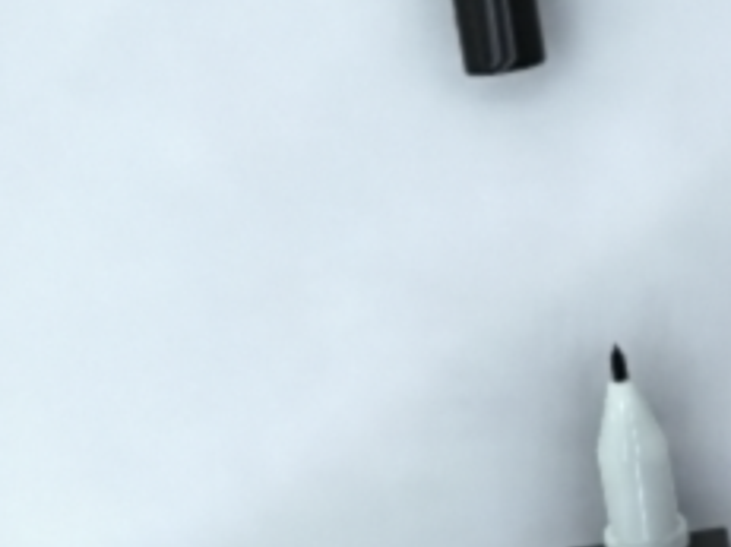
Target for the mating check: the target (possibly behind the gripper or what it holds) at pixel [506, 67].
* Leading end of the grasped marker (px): (614, 341)
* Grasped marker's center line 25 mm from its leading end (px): (644, 522)
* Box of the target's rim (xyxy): [470, 60, 541, 75]
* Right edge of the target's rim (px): (542, 61)
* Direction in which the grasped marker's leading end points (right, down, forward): [-0.16, -0.98, -0.14]
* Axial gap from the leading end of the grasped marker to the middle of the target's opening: 33.8 mm
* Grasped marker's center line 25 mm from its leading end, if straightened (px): (643, 515)
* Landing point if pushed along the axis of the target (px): (570, 66)
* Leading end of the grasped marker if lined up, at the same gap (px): (552, 329)

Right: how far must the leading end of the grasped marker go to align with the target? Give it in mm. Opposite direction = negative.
-7.3

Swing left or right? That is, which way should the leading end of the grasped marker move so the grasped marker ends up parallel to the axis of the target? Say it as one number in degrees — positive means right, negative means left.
0

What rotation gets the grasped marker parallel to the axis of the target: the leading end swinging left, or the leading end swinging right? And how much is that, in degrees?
0 degrees

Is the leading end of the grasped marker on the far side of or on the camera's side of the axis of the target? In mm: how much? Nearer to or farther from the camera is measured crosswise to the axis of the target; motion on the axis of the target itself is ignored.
Hard to tell from this view: somewhere between 10.0 mm to the camera's side and 2.0 mm to the far side. A closer look or another angle would help.
